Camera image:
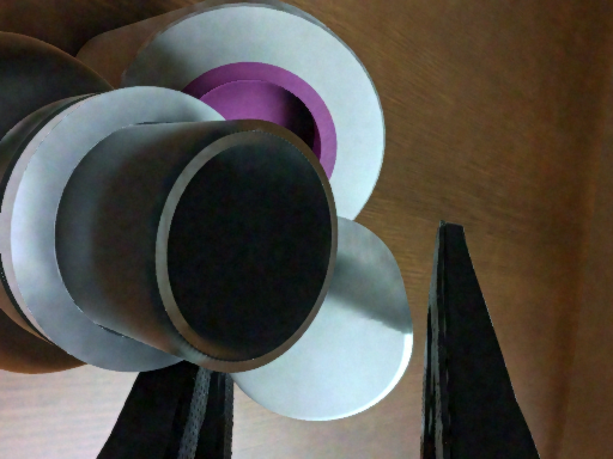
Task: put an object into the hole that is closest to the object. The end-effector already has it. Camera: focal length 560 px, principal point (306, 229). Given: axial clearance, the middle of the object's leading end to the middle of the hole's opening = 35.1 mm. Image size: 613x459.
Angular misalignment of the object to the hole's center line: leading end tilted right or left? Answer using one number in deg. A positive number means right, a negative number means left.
9
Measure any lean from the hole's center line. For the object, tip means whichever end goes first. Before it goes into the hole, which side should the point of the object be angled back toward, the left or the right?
It should be angled back toward the left.
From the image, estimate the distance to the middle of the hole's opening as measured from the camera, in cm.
12.3 cm
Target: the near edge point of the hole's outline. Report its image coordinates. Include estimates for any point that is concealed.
(234, 81)
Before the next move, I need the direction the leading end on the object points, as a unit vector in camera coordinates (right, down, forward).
[0.04, -0.35, 0.93]
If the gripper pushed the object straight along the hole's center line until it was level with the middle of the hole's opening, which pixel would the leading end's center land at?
(294, 208)
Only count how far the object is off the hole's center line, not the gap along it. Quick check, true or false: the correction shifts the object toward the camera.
True
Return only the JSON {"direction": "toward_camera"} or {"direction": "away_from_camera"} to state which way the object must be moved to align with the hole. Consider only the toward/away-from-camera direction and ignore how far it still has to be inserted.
{"direction": "toward_camera"}
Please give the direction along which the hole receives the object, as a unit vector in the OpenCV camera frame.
[-0.13, -0.46, 0.88]
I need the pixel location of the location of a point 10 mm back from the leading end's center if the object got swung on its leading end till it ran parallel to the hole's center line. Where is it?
(326, 328)
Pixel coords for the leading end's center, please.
(317, 293)
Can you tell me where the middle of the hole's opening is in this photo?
(250, 151)
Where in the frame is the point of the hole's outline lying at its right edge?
(320, 137)
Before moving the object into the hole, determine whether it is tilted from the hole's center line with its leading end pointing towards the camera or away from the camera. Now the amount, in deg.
9° away
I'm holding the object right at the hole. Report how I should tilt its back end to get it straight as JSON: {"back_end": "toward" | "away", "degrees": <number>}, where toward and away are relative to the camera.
{"back_end": "away", "degrees": 9}
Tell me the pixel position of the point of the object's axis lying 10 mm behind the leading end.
(315, 322)
